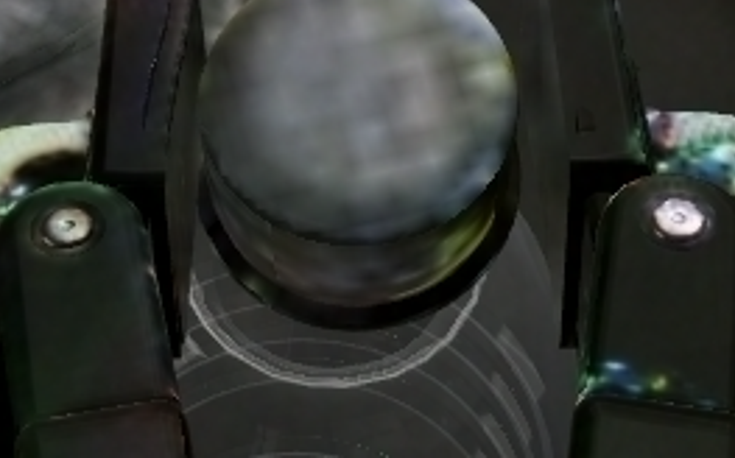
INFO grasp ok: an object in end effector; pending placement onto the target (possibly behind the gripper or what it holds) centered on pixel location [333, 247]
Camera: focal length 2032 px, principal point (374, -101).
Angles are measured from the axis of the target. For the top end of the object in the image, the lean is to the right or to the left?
left

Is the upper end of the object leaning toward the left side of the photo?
Yes

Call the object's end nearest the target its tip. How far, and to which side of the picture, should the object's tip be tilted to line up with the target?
2.7° to the left

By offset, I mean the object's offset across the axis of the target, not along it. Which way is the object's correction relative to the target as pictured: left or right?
Left

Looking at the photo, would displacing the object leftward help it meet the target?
Yes

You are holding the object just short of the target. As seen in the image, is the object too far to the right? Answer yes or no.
Yes

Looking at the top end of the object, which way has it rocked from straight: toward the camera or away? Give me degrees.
Toward the camera, 9.6°

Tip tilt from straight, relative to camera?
9.6° away from the camera.

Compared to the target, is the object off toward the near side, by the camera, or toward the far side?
Toward the near side, 3.4 mm.

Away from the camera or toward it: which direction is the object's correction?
Away from the camera.

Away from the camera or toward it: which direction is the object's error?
Toward the camera.
